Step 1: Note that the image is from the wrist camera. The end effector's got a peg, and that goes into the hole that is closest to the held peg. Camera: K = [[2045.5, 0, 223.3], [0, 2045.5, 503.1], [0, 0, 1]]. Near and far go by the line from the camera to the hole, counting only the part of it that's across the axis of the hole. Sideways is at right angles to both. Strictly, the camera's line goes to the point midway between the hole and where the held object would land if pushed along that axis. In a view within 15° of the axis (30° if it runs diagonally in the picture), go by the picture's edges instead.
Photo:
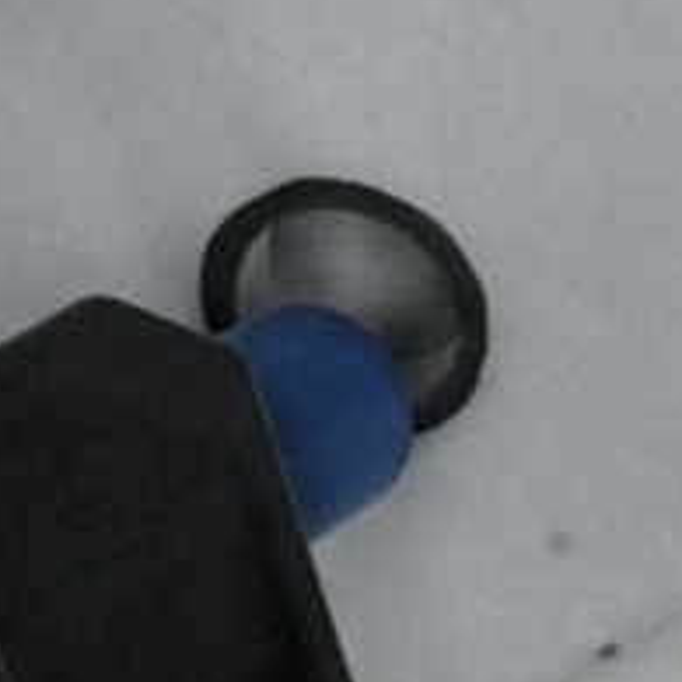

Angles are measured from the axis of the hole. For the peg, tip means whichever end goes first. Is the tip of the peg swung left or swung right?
It's swung right.
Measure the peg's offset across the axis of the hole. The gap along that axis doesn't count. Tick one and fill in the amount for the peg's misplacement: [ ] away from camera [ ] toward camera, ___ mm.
Away from camera, 4.6 mm
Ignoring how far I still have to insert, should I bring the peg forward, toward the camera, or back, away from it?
I should bring it forward.
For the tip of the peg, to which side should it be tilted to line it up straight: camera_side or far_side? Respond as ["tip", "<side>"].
["tip", "camera_side"]
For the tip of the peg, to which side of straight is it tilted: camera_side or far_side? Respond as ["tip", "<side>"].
["tip", "far_side"]
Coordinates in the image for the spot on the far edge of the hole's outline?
x=296, y=397
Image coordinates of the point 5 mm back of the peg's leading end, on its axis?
x=283, y=428
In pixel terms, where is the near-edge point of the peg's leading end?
x=370, y=327
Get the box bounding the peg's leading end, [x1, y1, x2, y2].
[225, 301, 416, 512]
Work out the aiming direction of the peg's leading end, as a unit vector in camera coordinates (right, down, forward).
[0.53, -0.32, 0.79]
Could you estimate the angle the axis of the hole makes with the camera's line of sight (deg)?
34.0°
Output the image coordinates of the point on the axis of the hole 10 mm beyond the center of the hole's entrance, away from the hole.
x=302, y=385
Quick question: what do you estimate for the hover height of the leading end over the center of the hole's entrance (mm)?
5.2 mm
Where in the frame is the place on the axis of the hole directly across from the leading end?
x=322, y=351
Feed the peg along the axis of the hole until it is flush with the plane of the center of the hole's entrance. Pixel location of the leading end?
x=339, y=372
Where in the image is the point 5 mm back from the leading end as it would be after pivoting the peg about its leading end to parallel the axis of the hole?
x=297, y=445
